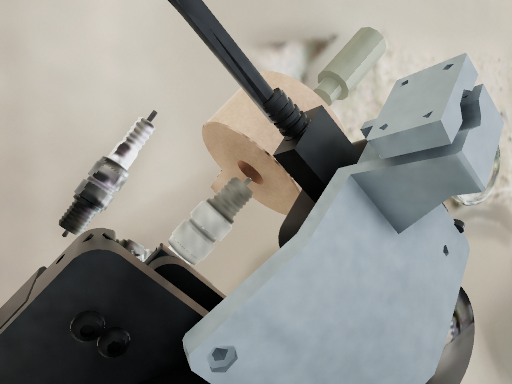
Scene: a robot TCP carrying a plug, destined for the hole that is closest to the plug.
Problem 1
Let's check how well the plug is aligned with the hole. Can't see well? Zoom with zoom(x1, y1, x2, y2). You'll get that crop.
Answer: zoom(160, 150, 280, 270)
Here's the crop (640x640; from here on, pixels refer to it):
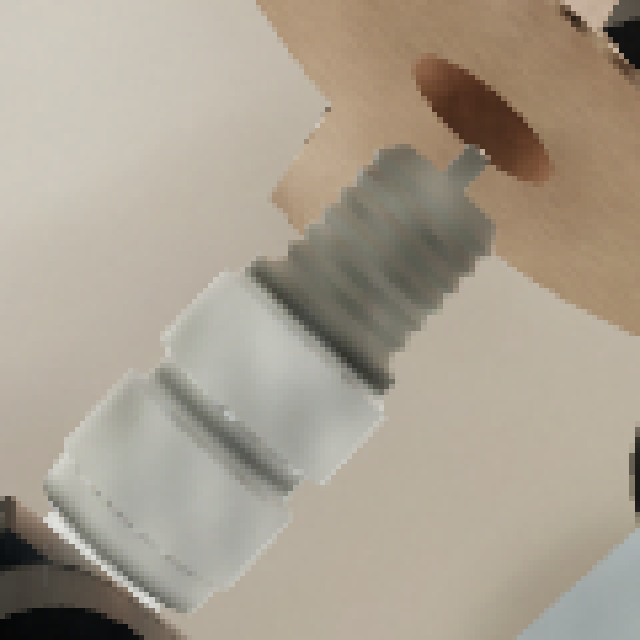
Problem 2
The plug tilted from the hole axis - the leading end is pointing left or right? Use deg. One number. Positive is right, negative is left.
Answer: 1
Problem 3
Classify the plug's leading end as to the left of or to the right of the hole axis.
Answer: Right
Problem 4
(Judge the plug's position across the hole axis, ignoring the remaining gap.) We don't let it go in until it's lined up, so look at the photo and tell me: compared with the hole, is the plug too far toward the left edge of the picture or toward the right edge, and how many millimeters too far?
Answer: Toward the right edge, 1.7 mm
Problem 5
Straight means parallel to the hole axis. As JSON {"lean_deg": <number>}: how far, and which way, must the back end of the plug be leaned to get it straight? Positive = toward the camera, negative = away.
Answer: {"lean_deg": 13}
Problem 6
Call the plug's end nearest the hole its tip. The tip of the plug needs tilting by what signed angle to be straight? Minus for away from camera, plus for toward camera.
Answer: -13°
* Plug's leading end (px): (483, 149)
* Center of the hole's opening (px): (481, 120)
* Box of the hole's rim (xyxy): [412, 55, 553, 184]
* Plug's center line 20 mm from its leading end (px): (322, 323)
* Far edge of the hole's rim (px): (463, 142)
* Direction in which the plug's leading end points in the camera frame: [0.67, -0.74, 0.07]
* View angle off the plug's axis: 85°
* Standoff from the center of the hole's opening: 1.2 mm
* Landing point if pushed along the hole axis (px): (492, 139)
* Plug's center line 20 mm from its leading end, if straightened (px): (329, 322)
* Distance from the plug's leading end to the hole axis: 2.5 mm
